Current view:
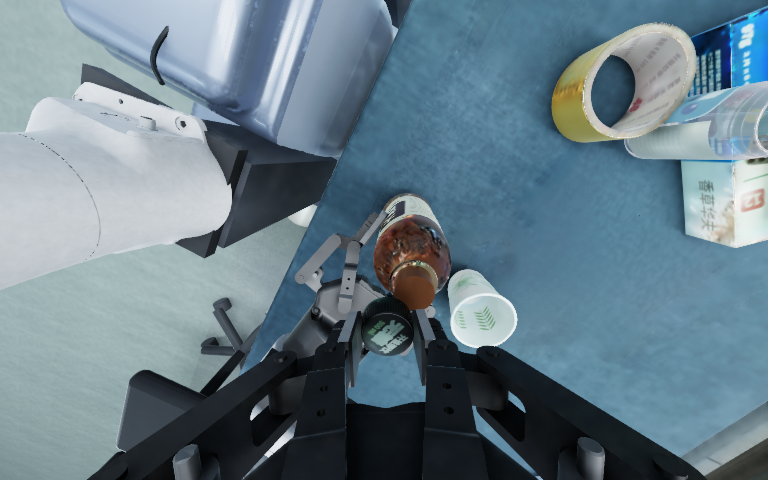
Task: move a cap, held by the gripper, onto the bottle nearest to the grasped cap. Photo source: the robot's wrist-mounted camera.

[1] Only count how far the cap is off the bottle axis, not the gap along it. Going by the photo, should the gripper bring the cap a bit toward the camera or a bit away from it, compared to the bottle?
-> A bit toward the camera, 15.2 mm.

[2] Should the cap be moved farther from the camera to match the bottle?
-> No

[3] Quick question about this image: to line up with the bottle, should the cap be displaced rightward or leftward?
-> It should be displaced rightward.

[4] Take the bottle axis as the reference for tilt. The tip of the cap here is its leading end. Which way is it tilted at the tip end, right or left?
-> left

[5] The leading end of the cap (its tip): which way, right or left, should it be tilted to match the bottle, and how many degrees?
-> Right, 5°
